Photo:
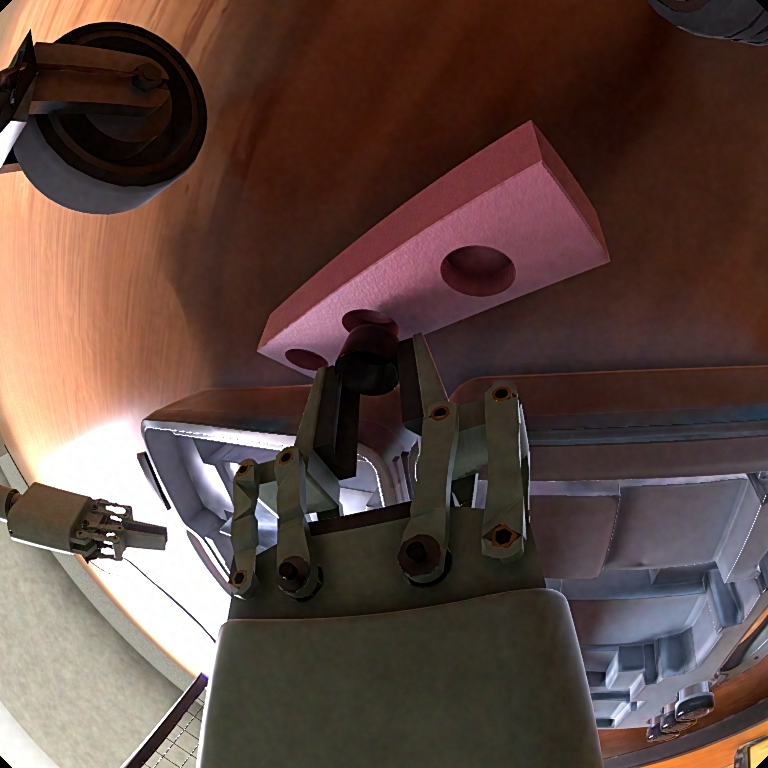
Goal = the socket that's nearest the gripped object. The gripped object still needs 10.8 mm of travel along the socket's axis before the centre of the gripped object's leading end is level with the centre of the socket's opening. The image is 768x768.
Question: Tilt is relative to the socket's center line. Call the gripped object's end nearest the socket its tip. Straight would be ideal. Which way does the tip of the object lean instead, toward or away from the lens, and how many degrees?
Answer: Away from the lens, 16°

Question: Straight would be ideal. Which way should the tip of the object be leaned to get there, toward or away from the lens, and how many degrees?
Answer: Toward the lens, 16°

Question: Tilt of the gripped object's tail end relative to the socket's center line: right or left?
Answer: Left

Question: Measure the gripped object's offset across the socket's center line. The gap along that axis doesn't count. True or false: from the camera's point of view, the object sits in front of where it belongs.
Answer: True

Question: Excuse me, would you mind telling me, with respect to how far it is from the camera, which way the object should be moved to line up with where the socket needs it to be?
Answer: Farther from the camera

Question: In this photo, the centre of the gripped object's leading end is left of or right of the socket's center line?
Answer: Right
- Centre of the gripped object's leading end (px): (374, 343)
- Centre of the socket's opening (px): (370, 326)
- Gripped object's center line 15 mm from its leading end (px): (368, 367)
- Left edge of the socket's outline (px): (341, 320)
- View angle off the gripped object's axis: 45 degrees
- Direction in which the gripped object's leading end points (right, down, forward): [0.16, -0.75, 0.64]
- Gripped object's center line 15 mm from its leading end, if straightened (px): (368, 372)
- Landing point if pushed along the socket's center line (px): (378, 324)
